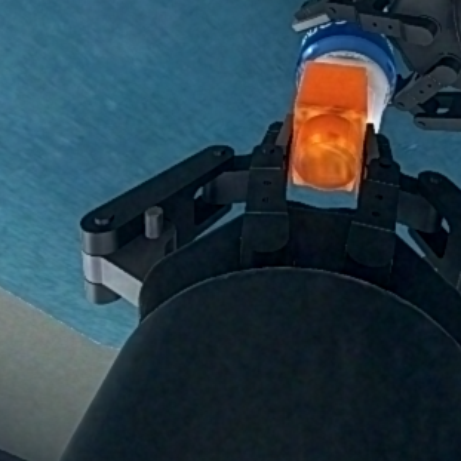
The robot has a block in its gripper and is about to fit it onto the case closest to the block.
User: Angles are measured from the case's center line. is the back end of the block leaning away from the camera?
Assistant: no

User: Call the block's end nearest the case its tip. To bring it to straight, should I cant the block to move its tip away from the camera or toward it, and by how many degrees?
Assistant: Tip toward the camera, 5°

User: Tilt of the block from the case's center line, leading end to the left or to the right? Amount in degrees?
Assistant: Left, 1 degree

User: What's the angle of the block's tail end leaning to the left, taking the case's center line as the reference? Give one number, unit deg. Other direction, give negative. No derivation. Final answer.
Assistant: -1

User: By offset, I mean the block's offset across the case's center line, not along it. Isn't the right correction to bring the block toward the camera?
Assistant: No
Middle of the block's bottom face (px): [330, 115]
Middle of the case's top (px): [341, 113]
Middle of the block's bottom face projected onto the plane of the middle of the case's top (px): [332, 105]
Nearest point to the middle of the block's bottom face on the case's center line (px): [340, 124]
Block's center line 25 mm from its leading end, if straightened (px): [325, 148]
